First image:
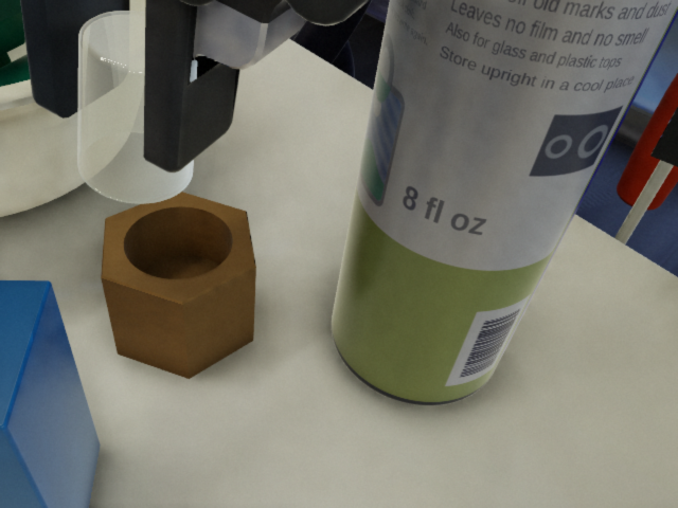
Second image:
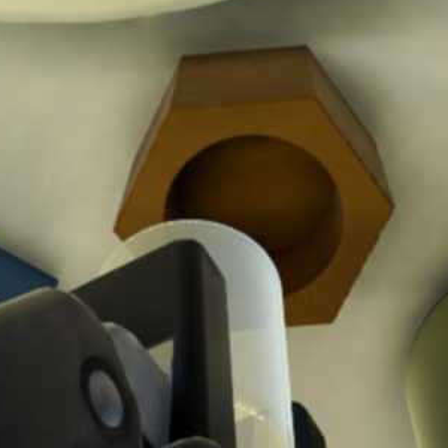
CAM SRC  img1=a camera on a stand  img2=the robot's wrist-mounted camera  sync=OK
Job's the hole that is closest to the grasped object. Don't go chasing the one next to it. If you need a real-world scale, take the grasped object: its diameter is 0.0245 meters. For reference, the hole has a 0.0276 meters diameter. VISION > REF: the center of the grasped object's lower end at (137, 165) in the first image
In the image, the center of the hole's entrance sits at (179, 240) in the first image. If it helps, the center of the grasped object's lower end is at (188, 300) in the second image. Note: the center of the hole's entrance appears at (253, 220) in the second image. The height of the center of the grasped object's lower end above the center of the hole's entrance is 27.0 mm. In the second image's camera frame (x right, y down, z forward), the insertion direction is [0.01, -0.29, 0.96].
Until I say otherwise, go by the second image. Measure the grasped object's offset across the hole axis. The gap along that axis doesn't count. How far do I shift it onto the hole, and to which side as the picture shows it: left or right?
8.4 mm to the right

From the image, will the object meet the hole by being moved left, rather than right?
No

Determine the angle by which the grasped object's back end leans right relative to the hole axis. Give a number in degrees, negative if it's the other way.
5

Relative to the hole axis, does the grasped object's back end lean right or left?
right

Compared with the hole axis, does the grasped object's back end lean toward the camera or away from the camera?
away

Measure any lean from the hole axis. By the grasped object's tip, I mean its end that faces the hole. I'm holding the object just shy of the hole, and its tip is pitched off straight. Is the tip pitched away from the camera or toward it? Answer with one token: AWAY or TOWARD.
TOWARD
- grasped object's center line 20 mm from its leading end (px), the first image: (139, 90)
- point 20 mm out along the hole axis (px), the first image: (174, 179)
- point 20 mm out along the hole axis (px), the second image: (253, 277)
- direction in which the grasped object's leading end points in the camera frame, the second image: [-0.07, -0.42, 0.91]
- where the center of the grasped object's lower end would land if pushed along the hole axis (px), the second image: (198, 219)
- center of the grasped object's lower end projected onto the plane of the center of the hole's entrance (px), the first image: (148, 251)

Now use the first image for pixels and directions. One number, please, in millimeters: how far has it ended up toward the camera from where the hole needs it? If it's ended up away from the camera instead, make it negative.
+3.1 mm

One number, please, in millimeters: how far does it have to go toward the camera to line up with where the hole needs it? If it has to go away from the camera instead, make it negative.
-3.1 mm
